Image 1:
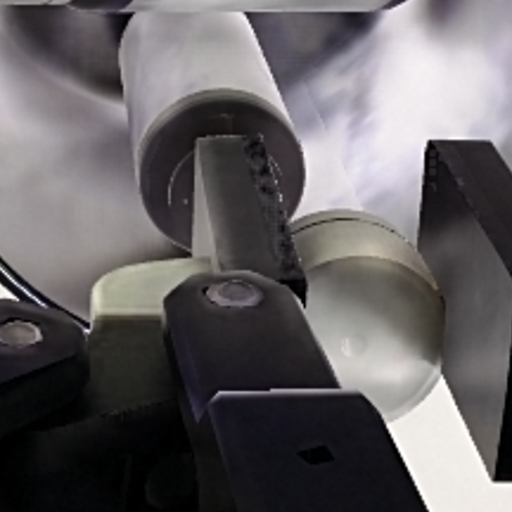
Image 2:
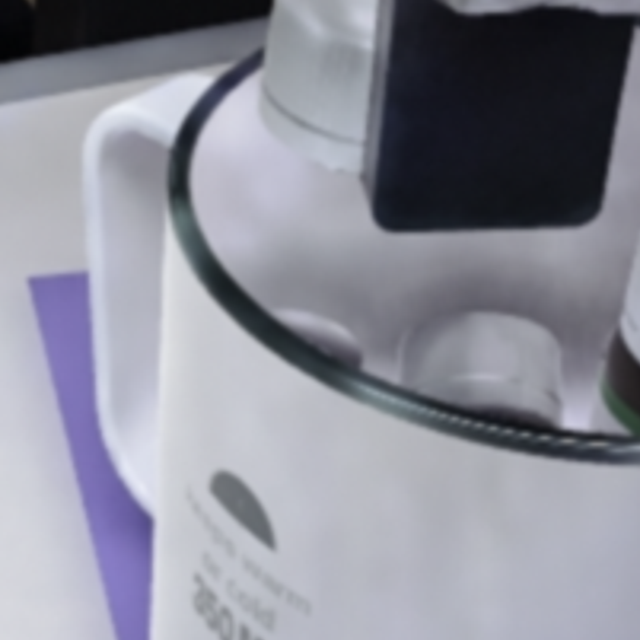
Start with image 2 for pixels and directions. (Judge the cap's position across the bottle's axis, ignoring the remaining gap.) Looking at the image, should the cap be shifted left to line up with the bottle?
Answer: Yes
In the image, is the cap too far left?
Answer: No
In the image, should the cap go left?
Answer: Yes
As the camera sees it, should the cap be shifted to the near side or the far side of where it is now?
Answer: the far side
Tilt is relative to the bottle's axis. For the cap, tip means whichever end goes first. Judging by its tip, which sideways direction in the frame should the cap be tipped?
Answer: Right
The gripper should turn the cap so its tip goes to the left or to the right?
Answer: So the tip goes to the right.
